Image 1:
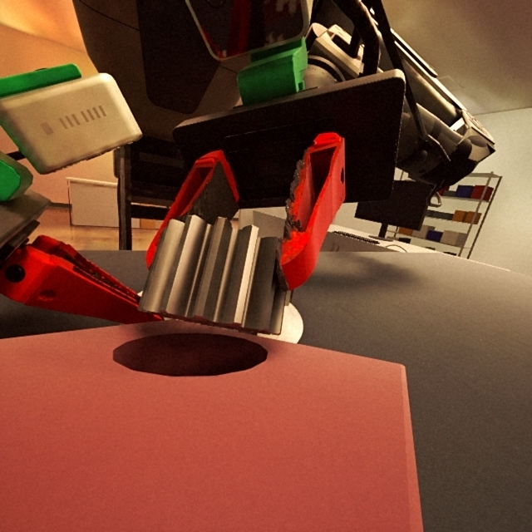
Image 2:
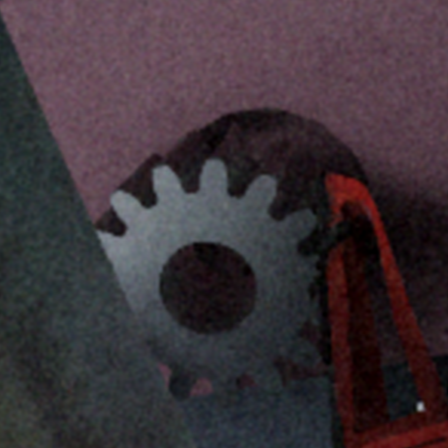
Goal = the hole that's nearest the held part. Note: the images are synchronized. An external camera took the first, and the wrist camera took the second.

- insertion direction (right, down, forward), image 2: [0.28, -0.06, 0.96]
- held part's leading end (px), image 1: (212, 324)
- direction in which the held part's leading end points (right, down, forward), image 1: [-0.16, 0.94, -0.30]
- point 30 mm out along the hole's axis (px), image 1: (205, 251)
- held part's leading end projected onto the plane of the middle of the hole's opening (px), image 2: (242, 235)
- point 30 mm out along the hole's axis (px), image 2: (221, 236)
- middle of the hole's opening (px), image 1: (196, 348)
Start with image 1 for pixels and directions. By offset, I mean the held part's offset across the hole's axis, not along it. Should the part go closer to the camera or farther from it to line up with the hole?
Farther
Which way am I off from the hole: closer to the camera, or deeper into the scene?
Closer to the camera.
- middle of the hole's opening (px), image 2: (262, 224)
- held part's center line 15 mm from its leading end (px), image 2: (219, 266)
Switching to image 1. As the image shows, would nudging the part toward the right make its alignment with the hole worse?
Yes
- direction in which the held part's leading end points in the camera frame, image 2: [0.19, -0.29, 0.94]
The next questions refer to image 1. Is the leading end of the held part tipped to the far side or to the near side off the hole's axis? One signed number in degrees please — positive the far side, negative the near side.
-12
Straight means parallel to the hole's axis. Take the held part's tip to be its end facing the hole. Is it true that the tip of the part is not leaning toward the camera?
No
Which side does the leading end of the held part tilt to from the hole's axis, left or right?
left
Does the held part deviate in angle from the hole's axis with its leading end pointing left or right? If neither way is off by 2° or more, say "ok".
left
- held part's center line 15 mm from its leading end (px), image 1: (222, 277)
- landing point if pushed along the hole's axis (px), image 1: (210, 350)
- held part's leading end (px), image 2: (232, 238)
